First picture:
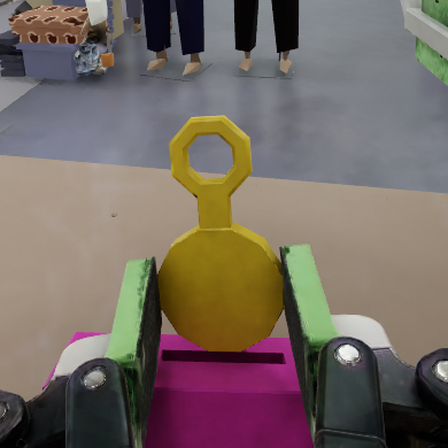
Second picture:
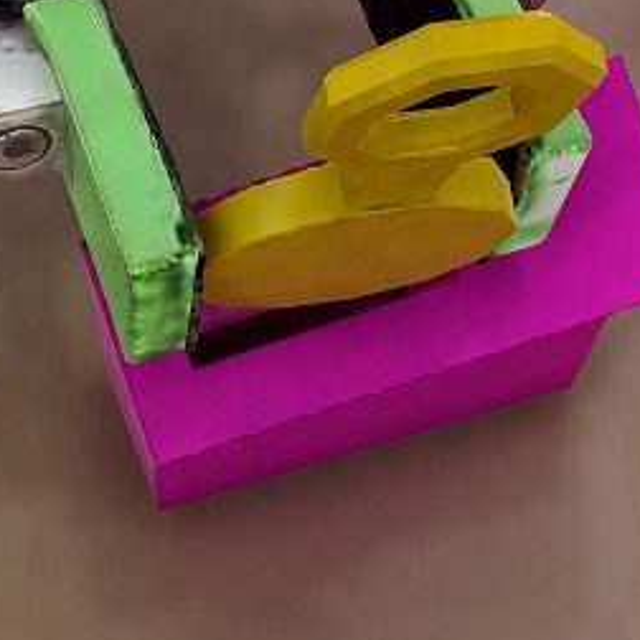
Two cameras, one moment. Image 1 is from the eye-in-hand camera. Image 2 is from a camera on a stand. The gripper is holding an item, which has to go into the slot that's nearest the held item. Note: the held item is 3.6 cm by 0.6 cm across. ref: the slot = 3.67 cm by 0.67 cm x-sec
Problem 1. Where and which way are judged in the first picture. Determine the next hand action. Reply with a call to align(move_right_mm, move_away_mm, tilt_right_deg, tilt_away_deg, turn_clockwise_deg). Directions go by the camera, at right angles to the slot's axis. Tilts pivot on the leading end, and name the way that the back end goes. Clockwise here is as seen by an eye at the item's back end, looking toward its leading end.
align(-0.8, 2.2, 7, 6, -11)
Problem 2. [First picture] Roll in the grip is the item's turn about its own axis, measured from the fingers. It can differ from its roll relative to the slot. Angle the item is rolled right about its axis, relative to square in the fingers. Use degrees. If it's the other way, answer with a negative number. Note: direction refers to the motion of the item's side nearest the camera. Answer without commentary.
-10
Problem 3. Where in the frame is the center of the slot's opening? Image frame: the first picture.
(222, 356)
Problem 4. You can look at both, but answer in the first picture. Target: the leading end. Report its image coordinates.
(226, 346)
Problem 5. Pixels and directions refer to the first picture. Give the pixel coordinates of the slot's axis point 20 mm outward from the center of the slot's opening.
(225, 288)
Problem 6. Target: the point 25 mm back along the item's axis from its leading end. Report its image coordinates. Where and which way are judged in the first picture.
(219, 262)
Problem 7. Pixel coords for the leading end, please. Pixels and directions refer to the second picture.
(311, 281)
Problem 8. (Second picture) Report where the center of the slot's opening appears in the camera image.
(317, 300)
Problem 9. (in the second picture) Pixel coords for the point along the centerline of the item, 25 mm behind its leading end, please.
(358, 218)
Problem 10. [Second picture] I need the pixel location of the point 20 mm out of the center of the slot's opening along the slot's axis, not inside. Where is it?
(341, 278)
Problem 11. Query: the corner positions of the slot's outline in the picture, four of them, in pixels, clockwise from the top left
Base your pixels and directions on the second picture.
(176, 321), (444, 230), (461, 279), (192, 370)
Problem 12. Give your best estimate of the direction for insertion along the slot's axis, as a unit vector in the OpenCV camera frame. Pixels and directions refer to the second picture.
[0.06, 0.03, 1.00]
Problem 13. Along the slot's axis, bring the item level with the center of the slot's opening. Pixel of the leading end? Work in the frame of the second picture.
(306, 286)
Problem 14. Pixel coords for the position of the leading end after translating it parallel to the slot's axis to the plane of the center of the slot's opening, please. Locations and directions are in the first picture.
(225, 360)
